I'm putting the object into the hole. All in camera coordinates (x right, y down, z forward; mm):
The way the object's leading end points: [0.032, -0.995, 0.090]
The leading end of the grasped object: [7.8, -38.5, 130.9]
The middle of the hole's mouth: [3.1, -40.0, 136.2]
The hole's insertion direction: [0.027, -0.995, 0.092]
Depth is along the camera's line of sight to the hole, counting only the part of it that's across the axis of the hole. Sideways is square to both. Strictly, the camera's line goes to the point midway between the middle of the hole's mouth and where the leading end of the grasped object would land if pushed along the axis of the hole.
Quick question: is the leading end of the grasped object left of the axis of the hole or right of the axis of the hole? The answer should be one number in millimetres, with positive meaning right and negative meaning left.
4.9

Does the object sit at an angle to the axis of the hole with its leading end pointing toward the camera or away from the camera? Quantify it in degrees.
0 degrees

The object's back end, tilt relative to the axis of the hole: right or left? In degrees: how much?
0 degrees

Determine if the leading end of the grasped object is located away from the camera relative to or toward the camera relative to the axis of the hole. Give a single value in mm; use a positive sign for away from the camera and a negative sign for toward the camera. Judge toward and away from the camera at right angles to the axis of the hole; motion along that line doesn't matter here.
-5.0
